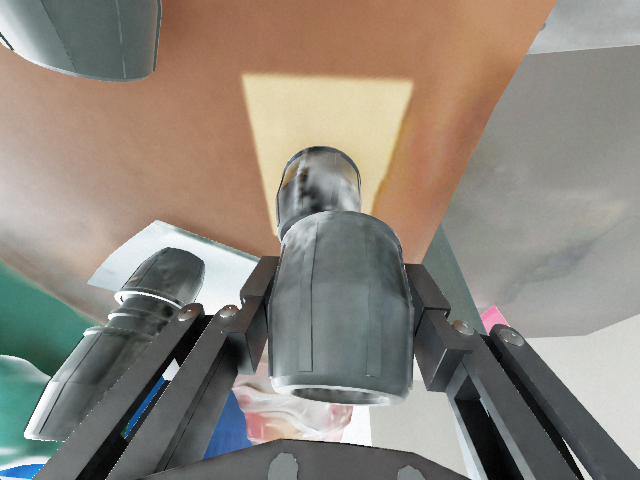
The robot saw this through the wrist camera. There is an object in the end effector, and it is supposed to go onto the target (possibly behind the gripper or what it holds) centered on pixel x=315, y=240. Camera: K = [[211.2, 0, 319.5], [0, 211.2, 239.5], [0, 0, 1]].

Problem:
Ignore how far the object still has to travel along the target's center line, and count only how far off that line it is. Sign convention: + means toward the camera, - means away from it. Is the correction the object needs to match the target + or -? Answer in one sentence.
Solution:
The correction is -.

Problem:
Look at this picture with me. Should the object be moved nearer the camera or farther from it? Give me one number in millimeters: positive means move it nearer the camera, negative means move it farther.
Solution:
-4 mm

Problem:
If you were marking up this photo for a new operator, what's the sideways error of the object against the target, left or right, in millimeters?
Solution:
Right, 11 mm
